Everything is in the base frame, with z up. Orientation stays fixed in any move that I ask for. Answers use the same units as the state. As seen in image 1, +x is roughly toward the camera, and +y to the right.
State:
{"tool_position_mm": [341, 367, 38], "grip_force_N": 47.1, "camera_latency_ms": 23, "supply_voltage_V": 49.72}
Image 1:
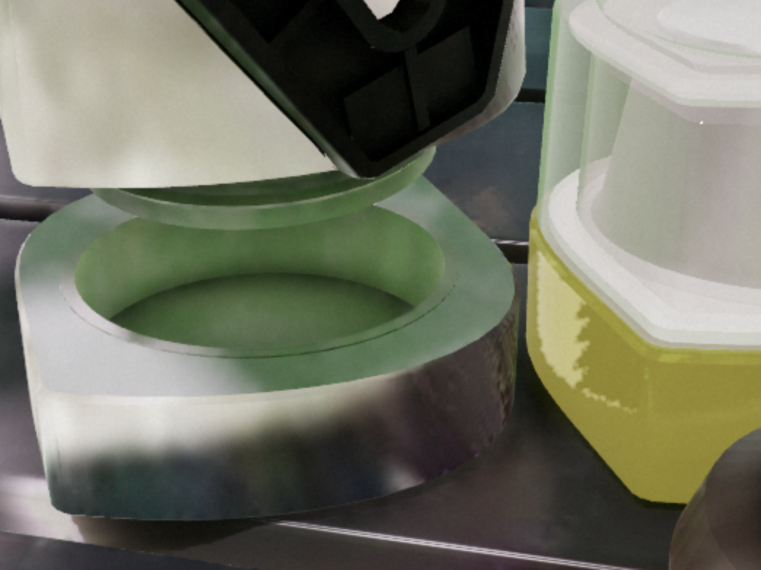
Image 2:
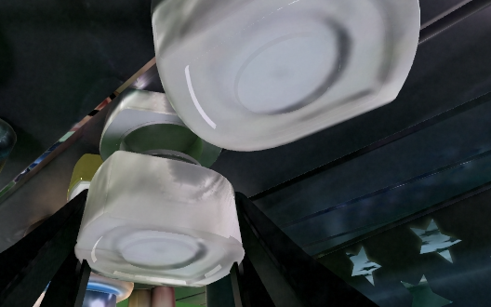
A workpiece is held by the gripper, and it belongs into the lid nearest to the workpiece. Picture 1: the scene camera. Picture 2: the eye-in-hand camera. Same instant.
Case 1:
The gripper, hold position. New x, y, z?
[341, 367, 38]
